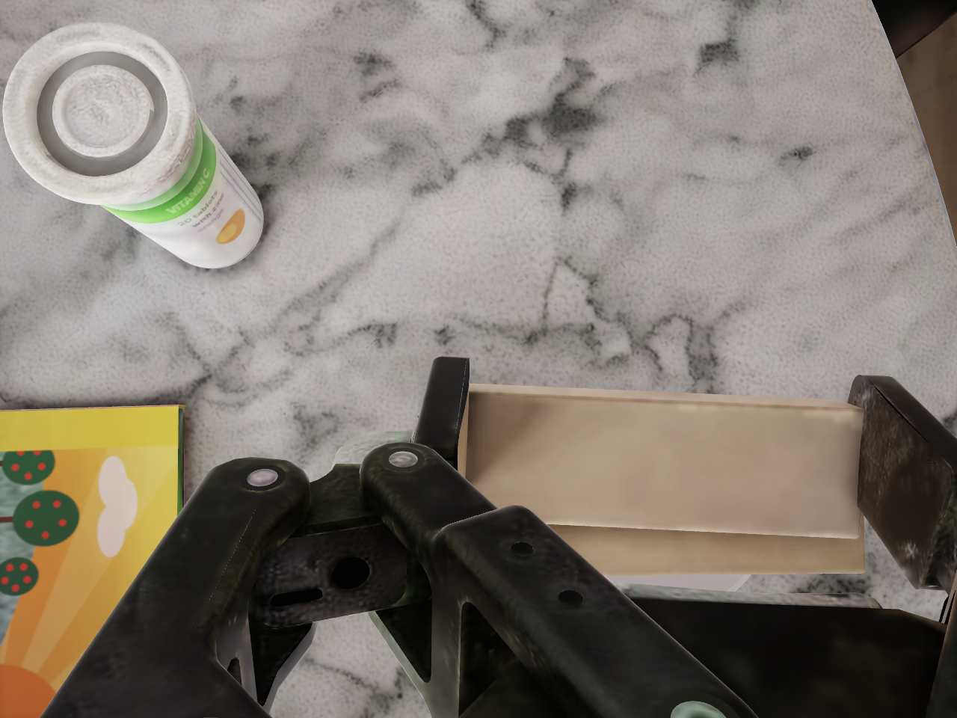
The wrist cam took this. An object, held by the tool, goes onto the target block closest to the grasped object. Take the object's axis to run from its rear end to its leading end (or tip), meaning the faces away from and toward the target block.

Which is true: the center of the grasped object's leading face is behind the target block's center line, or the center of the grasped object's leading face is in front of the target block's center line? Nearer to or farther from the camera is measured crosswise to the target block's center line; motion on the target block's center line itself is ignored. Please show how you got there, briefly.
Leading end at (646, 450), target block at (696, 517)
Gap along the axis ≈ 10.7 mm
Pushed straight on, it lands at (633, 449)
Its miss has a component of 76.2 px toward the viewer
Scale that way ≈ 4.61 px/mm
Offset = 76.2 / 4.61 = 16.5 mm
Final answer: In front
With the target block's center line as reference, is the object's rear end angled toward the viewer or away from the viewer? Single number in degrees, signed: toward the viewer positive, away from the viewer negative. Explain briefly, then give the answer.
Leading end at (646, 450)
10 mm back along its center line: (656, 461)
If it were straight, that would be at (661, 452)
The difference has a component of 2.7 px toward the viewer
At about 5.22 px/mm, that's 2.7 / 5.22 = 0.5 mm
Its rear end leans asin(0.5 / 10) = 3° that way, so its leading end points away from the viewer
Final answer: +3
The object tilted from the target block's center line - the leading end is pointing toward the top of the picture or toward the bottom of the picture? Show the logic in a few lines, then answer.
Leading end at (646, 450)
10 mm back along its center line: (656, 461)
If it were straight, that would be at (661, 452)
The difference has a component of 9.4 px toward the bottom of the picture
At about 5.3 px/mm, that's 9.4 / 5.3 = 1.8 mm
Its rear end leans asin(1.8 / 10) = 10° that way, so its leading end points toward the top of the picture
Final answer: Up
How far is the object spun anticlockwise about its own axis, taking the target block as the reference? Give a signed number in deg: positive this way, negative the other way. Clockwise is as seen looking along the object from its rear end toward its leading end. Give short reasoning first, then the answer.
Across its leading end, its midline runs from (643, 510) to (650, 390)
Matched to the target block, that would run from (644, 510) to (648, 390)
So it's rolled about 2° clockwise
Final answer: -2
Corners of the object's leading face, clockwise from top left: (462, 382), (839, 399), (830, 519), (457, 501)
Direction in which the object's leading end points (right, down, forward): [0.03, -0.08, 1.00]
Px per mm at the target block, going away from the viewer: 4.6
